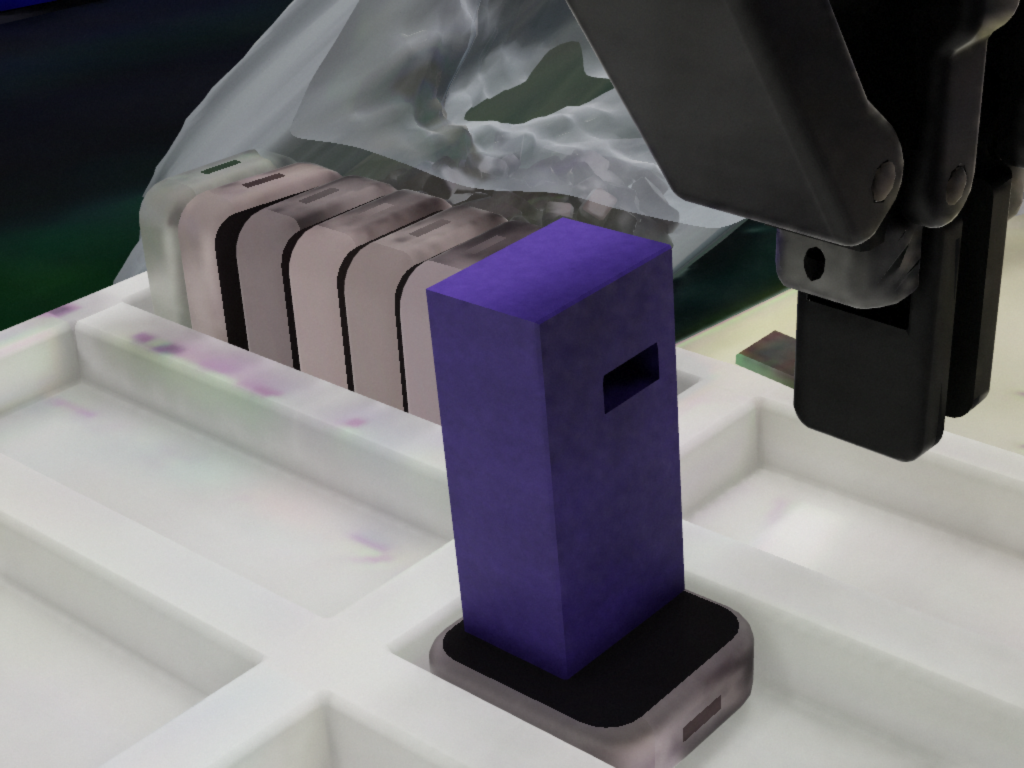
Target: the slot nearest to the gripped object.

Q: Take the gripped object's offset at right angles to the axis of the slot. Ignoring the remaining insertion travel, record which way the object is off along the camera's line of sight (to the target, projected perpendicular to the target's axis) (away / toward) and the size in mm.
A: Toward, 5 mm

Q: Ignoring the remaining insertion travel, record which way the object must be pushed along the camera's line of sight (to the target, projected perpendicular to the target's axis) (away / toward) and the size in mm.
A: Away, 5 mm

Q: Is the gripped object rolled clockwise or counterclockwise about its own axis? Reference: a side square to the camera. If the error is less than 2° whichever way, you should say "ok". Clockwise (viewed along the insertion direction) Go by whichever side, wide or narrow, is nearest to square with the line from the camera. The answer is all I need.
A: counterclockwise

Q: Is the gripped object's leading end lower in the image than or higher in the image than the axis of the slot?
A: higher

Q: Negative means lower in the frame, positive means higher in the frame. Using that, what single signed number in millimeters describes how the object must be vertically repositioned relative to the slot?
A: -11 mm

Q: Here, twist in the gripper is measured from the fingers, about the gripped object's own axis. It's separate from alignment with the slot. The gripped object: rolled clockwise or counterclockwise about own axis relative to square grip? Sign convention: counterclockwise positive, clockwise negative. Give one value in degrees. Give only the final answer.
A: 1

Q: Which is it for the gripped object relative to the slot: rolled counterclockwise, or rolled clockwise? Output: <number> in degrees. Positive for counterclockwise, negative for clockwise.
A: 1

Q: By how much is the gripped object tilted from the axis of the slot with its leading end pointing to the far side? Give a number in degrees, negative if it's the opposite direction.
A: -1

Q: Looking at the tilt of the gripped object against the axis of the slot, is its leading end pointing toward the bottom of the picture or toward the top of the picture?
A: up

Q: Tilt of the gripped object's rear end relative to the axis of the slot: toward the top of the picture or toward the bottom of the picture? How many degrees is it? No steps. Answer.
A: down, 6°

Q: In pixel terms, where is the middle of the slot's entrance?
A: (631, 377)

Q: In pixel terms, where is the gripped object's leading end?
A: (754, 346)

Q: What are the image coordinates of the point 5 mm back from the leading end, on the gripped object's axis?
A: (780, 357)

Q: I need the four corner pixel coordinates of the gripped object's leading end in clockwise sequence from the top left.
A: (736, 353), (774, 328), (773, 339), (735, 363)

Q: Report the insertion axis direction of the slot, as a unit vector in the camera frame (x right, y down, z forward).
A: [-0.75, -0.26, 0.61]

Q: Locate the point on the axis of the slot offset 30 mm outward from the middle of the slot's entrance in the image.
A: (781, 425)

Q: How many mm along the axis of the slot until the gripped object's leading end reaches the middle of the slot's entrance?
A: 24 mm

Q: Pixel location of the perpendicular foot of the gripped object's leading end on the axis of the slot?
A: (749, 415)

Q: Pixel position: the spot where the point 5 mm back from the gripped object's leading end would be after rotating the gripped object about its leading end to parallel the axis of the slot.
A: (781, 354)

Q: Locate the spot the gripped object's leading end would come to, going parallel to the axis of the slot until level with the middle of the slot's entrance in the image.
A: (634, 311)
